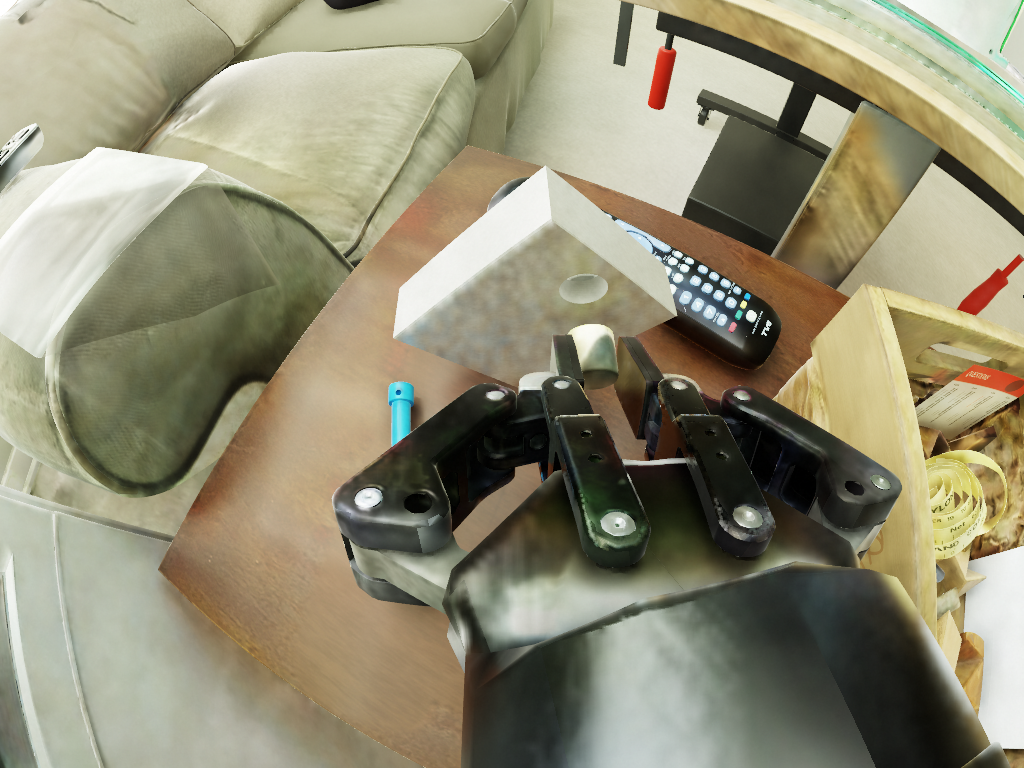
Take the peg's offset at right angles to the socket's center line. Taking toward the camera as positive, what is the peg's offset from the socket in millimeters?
-6.7 mm
